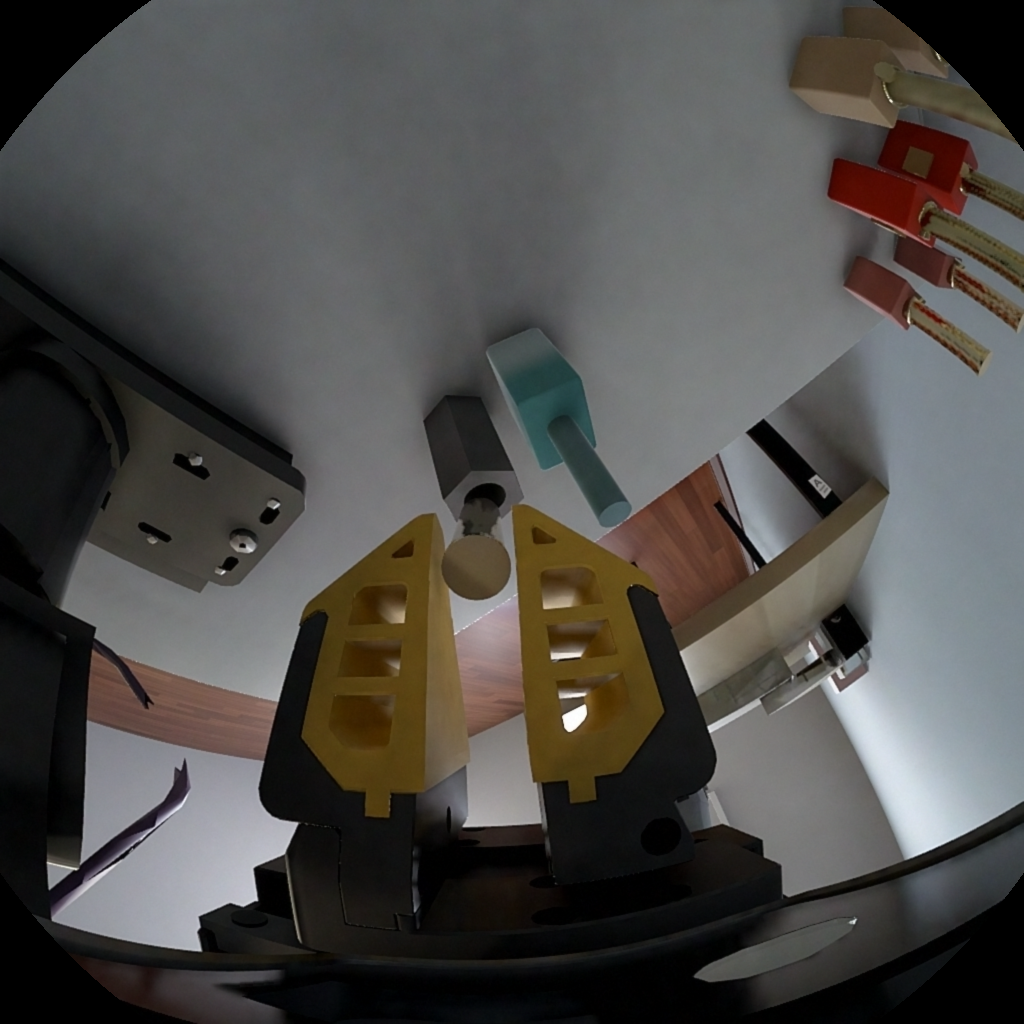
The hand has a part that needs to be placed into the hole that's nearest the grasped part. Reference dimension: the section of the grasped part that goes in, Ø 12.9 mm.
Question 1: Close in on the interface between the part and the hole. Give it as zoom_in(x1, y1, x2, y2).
zoom_in(360, 430, 620, 690)
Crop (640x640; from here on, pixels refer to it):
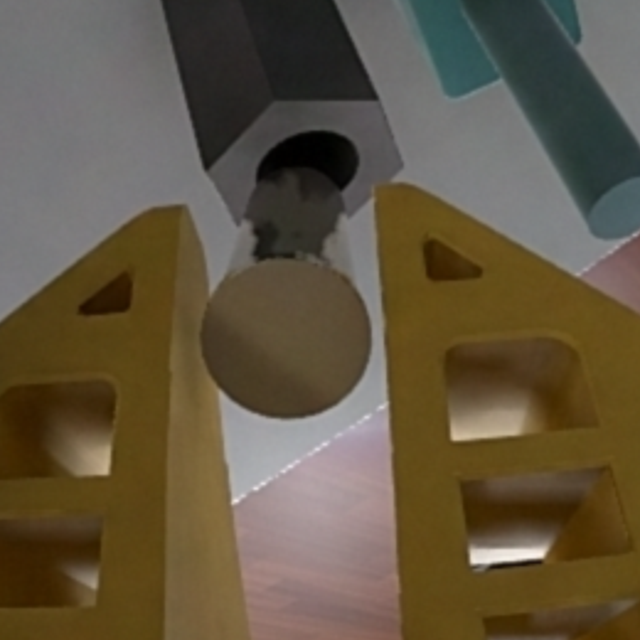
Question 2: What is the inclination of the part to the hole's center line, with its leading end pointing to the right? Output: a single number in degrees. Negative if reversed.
5
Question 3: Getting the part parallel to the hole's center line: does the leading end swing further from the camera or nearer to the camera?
Nearer
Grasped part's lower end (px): [296, 215]
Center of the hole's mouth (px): [307, 170]
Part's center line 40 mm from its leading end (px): [287, 323]
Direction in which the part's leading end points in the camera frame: [-0.05, -0.23, 0.97]
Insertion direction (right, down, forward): [-0.29, -0.70, 0.65]
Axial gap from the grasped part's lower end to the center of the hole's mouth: 6.1 mm
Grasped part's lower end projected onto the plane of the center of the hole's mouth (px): [285, 181]
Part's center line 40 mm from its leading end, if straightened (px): [391, 491]
